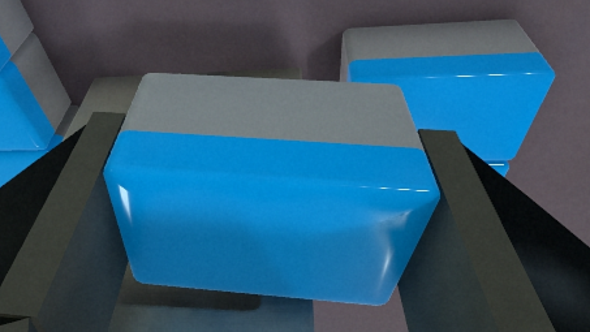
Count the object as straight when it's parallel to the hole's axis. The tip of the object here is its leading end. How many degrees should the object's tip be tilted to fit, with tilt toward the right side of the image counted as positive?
8°
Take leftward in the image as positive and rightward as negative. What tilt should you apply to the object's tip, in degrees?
-8°
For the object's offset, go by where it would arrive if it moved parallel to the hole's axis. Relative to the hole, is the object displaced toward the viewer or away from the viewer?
Toward the viewer
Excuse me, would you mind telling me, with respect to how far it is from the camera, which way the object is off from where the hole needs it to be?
Too near the camera
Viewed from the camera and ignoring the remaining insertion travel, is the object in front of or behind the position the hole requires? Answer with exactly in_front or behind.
in_front
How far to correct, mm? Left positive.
23.3 mm
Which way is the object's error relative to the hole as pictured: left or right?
Right
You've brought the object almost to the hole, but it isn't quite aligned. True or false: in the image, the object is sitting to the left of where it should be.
False
